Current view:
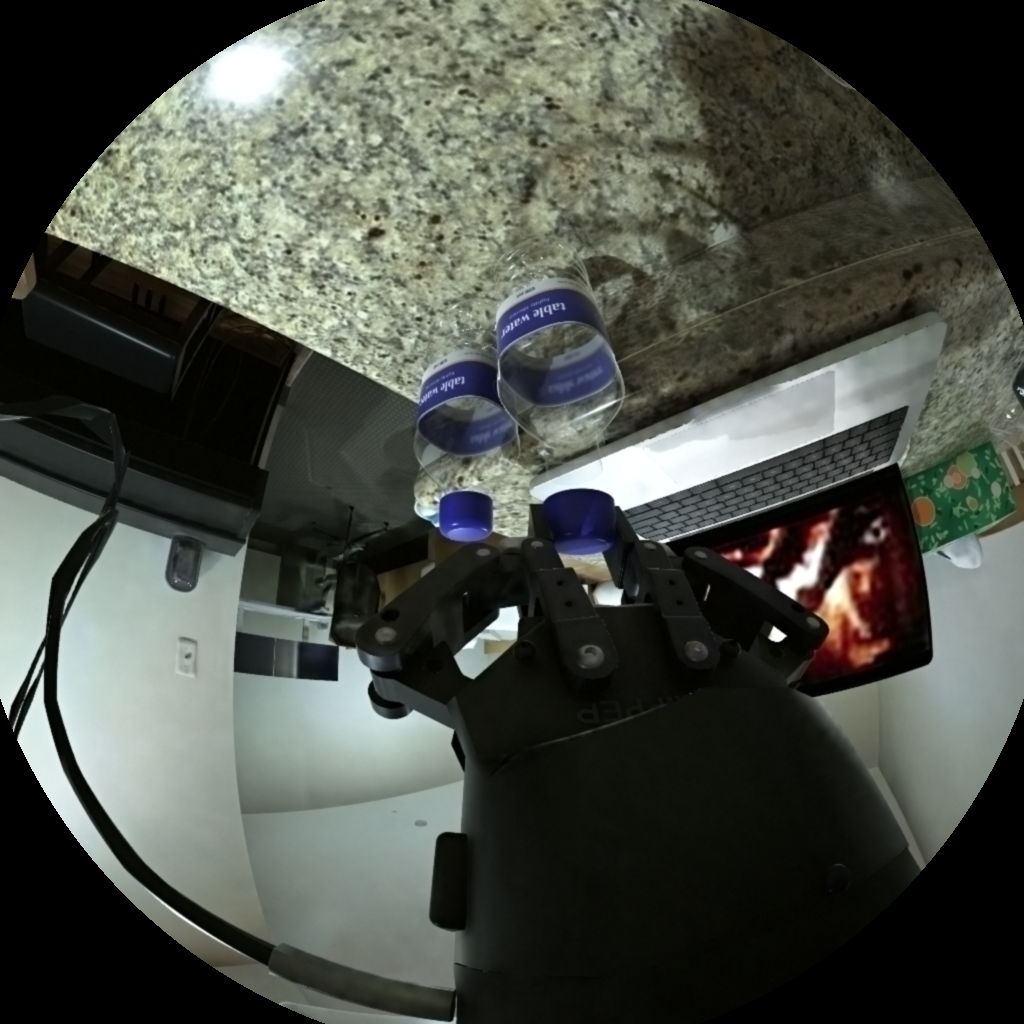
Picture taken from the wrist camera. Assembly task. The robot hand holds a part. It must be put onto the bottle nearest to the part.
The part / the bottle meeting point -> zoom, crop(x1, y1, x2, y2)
crop(520, 420, 680, 580)
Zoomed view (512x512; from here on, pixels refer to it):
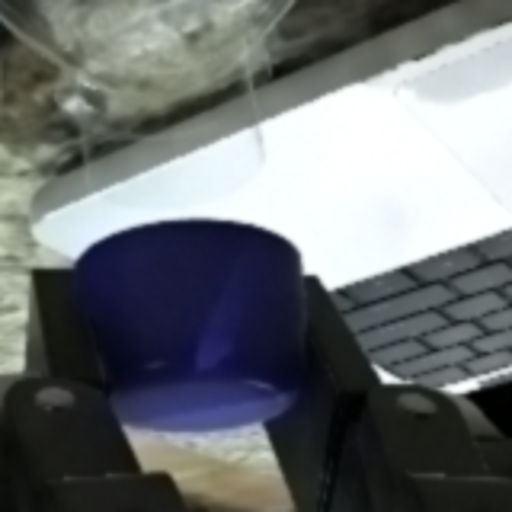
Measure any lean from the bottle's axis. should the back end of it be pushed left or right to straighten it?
right
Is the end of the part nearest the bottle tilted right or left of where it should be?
right
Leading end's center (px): (188, 267)
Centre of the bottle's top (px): (175, 168)
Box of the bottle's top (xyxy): [86, 122, 263, 209]
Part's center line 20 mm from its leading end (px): (193, 408)
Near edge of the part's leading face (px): (181, 217)
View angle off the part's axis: 66.2°
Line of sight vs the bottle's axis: 62.0°
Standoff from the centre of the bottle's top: 14.2 mm
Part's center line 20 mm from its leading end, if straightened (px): (204, 407)
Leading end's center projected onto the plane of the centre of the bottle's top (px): (176, 175)
